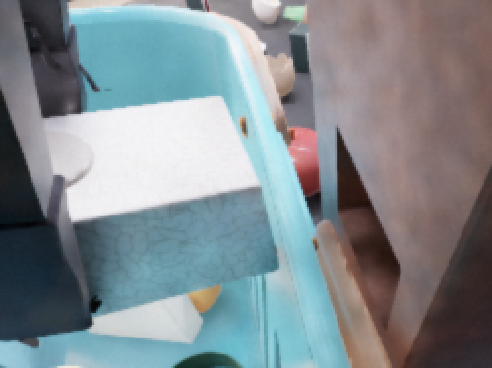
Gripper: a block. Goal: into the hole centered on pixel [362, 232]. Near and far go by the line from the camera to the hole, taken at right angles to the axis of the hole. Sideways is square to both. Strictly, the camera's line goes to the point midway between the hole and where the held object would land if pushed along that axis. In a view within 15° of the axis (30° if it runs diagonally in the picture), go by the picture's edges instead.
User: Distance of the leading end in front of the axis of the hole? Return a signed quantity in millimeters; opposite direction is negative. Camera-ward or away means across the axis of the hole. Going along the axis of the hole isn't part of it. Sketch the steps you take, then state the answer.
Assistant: Leading end at (252, 184), hole at (362, 232)
Gap along the axis ≈ 17.4 mm
Pushed straight in, it lands at (330, 170)
Its miss has a component of 19.2 px away from the viewer
Scale that way ≈ 1.03 px/mm
Offset = 19.2 / 1.03 = 18.6 mm
=> -18.6
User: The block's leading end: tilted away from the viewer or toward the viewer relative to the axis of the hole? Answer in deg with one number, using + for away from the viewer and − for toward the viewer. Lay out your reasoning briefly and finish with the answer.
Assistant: If it were straight, the block would be seen about 90° from end-on
It's seen about 86° from end-on
Its back end leans 90 - 86 = 4° toward the viewer, so its leading end points away from the viewer
=> 4
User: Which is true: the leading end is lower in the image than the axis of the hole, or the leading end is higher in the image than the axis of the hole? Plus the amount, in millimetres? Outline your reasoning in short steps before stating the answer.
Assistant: Leading end at (252, 184), hole at (362, 232)
Gap along the axis ≈ 17.4 mm
Pushed straight in, it lands at (330, 170)
Its miss has a component of 67.3 px toward the top of the picture
Scale that way ≈ 5.2 px/mm
Offset = 67.3 / 5.2 = 12.9 mm
=> 12.9 mm higher
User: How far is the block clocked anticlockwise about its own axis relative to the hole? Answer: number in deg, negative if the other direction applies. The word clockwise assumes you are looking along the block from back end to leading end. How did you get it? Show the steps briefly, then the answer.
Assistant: Across its leading end, its midline runs from (239, 134) to (262, 223)
Matched to the hole, that would run from (241, 138) to (260, 219)
So it's rolled about 7° anticlockwise
=> 7
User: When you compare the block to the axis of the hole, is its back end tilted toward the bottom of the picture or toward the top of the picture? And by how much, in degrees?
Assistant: 1 deg down
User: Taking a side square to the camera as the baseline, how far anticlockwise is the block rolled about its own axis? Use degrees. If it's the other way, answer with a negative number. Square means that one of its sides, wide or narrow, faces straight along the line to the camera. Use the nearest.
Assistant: -33
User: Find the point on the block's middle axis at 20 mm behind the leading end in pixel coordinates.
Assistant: (152, 203)
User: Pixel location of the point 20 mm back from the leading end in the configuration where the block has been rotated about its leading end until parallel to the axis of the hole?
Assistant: (153, 201)
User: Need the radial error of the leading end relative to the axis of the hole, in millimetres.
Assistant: 22.8
